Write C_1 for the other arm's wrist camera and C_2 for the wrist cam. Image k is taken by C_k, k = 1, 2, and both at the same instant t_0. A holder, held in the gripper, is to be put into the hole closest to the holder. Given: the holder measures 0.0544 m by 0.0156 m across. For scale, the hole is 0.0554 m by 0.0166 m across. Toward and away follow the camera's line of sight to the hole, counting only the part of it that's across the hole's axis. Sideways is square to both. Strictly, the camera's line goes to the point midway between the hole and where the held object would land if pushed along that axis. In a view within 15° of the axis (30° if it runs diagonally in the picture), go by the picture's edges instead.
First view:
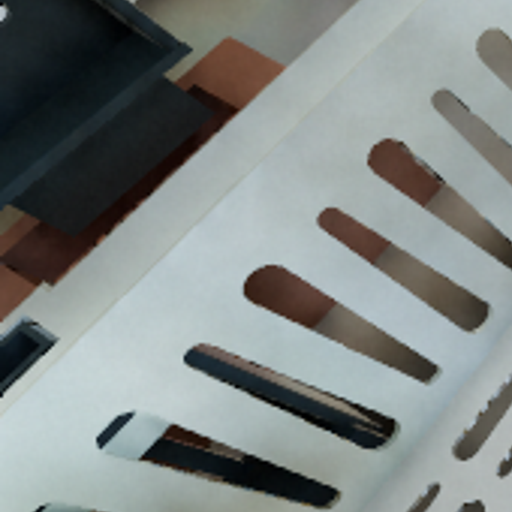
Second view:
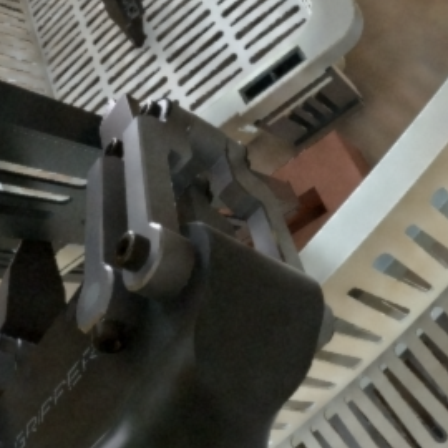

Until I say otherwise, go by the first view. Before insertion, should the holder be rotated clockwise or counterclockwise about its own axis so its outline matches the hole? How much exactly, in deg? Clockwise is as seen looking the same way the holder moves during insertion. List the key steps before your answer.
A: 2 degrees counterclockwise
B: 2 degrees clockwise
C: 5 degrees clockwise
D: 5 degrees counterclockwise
Across its leading end, its midline runs from [63, 228] to [204, 106]
Matched to the hole, that would run from [64, 229] to [202, 105]
So it's rolled about 2° clockwise
Answer: A
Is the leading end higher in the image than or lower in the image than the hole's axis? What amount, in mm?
Higher, 4.5 mm
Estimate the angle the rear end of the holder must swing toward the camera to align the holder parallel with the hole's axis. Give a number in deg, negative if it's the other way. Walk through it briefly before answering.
If it were straight, the holder would be seen about 51° from end-on
It's seen about 53° from end-on
Its rear end leans 53 - 51 = 2° away from the camera, so its leading end points toward the camera
Answer: +2
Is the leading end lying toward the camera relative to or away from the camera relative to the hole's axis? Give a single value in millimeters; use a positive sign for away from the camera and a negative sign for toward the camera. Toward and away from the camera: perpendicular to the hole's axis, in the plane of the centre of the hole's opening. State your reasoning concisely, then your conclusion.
The first view: leading end at [136, 165], hole at [123, 181]
The second view: leading end at [267, 222], hole at [280, 225]
Let g be the gap along the axis, d the offset away from the first view's camera, and s the offset downward in the first view
s ≈ -4.5 mm
In the first view it looks 0.6 mm out along the axis: 0.77 g + 0.63 d + 0.01 s = 0.6
In the second view it looks 7.3 mm out along the axis: 0.45 g - 0.63 d - 0.63 s = 7.3
Solving: g = 4.2 mm, d = -4.1 mm
Answer: -4.1
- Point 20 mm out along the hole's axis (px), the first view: [48, 138]
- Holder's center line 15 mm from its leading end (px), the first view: [79, 130]
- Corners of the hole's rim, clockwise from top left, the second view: [236, 237], [314, 185], [328, 211], [247, 262]
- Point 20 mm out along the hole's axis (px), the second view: [264, 220]
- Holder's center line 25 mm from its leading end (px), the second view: [246, 218]
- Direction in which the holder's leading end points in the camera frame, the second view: [0.56, 0.18, 0.81]
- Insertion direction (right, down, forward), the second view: [0.57, 0.22, 0.79]
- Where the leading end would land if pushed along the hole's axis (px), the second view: [271, 223]
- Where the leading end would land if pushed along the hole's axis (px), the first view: [150, 173]
